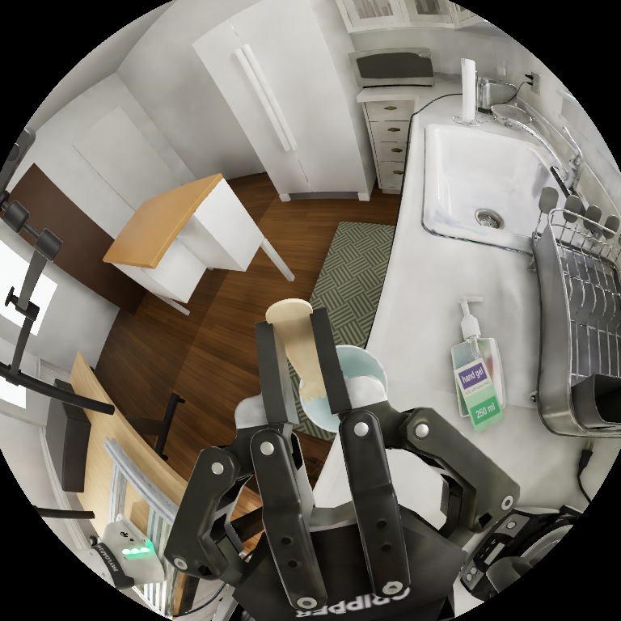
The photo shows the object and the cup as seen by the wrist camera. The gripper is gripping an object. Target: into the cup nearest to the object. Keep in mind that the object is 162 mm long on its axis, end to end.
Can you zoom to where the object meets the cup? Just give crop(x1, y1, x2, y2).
crop(230, 290, 450, 510)
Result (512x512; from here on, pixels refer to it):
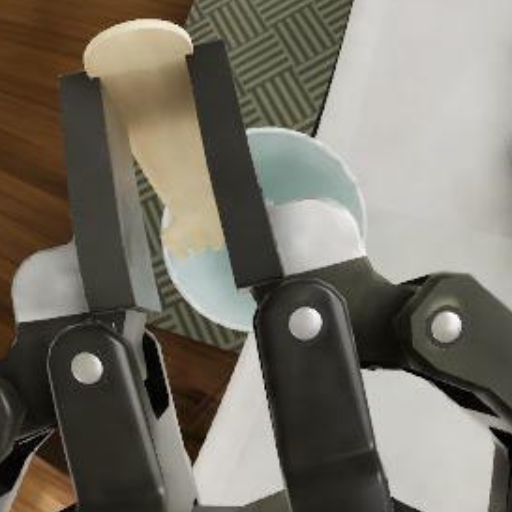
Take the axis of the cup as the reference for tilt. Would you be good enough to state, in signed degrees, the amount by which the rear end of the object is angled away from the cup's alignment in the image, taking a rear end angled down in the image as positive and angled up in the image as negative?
-10°
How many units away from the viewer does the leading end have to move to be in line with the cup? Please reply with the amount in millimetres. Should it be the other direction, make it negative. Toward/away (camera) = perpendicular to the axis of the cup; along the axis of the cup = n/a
-13.3
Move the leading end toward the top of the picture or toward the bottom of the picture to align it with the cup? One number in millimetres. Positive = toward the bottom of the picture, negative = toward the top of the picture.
-18.4
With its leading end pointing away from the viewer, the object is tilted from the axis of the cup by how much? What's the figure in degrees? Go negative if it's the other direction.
+9
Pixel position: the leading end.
[209, 252]
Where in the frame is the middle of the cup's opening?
[259, 227]
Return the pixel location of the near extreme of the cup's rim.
[352, 267]
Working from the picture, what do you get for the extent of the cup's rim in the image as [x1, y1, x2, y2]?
[165, 131, 361, 327]
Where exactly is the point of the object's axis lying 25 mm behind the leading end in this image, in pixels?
[204, 239]
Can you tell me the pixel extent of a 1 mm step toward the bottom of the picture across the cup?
2.4
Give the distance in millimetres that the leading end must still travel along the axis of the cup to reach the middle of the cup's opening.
Hard to tell from nearly end-on: about 0 to 18 mm. A look from the side would settle it.
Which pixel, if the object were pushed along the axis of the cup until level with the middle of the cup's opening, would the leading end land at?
[212, 253]
